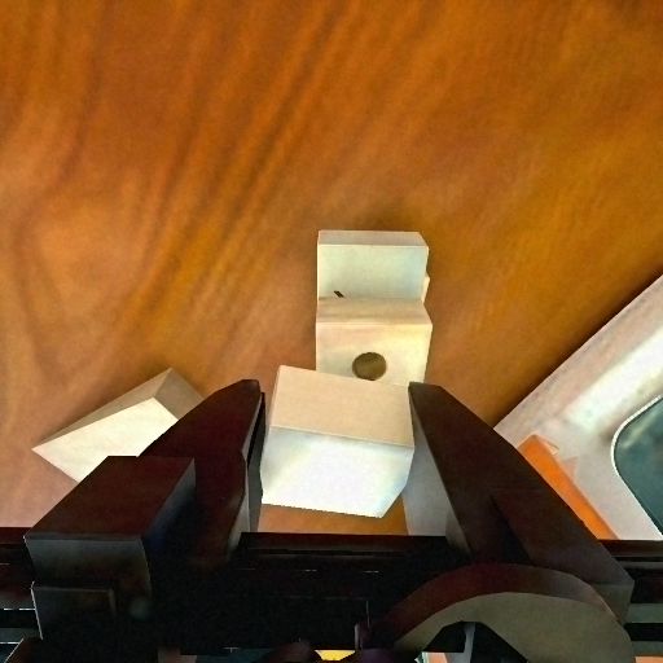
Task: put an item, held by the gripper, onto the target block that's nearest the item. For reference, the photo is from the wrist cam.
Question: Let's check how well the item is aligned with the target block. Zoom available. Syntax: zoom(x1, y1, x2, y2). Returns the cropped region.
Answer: zoom(150, 240, 480, 570)
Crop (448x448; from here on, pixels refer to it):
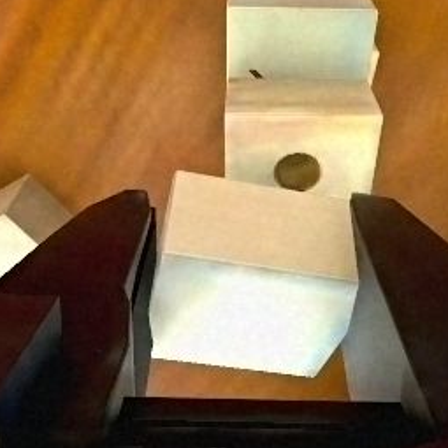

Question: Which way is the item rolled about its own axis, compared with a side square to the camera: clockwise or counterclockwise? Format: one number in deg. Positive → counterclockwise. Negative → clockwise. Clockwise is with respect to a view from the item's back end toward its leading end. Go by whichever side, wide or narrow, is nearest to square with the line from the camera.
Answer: -14

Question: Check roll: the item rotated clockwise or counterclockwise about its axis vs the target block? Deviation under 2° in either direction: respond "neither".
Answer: Clockwise

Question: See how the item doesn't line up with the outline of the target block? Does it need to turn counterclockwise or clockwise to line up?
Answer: counterclockwise

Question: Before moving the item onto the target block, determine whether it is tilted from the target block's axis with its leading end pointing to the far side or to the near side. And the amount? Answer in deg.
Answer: 10° to the near side
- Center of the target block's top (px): (299, 176)
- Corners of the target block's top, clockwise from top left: (223, 112), (385, 114), (365, 231), (225, 229)
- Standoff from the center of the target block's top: 18 mm
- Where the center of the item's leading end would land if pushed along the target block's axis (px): (250, 178)
